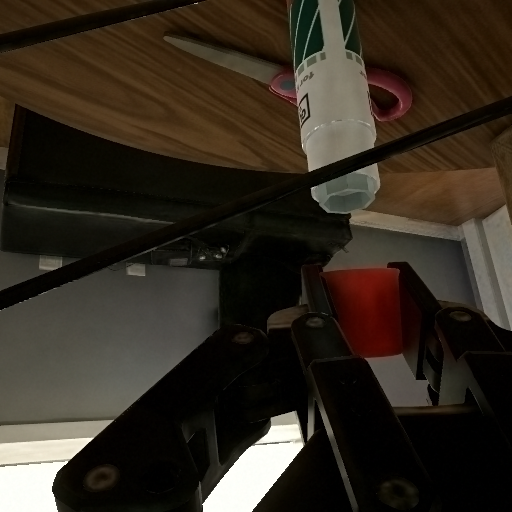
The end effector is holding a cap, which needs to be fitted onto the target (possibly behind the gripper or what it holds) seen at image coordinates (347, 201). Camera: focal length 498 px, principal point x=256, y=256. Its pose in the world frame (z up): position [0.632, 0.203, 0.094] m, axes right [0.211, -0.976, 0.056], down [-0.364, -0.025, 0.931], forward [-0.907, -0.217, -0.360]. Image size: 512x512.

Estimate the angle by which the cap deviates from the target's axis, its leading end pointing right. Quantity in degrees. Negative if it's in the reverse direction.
4
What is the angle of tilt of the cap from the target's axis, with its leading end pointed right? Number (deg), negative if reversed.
4
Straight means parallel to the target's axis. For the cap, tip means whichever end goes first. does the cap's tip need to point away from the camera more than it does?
yes
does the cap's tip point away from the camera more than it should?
no
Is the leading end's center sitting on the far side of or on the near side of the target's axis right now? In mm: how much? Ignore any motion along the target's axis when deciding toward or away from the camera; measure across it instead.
far side, 1.7 mm
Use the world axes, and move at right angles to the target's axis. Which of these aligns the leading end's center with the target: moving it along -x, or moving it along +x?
+x
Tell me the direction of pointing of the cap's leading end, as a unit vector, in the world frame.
[0.25, 0.04, -0.97]
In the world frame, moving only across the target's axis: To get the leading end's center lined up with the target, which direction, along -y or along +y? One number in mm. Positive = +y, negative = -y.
0.9
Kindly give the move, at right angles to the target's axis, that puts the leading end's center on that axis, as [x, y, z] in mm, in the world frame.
[1.4, 0.9, 0.0]
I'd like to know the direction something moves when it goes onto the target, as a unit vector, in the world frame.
[0.00, 0.00, -1.00]
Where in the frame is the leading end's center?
x=357, y=271
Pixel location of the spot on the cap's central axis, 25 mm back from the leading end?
x=362, y=349
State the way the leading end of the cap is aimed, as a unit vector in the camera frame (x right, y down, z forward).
[-0.04, -0.99, 0.11]
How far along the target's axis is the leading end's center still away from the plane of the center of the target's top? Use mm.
24.7 mm
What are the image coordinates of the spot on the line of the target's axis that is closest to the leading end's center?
x=356, y=270
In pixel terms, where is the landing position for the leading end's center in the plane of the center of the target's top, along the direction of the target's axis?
x=348, y=203
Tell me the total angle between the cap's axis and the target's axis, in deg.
15°
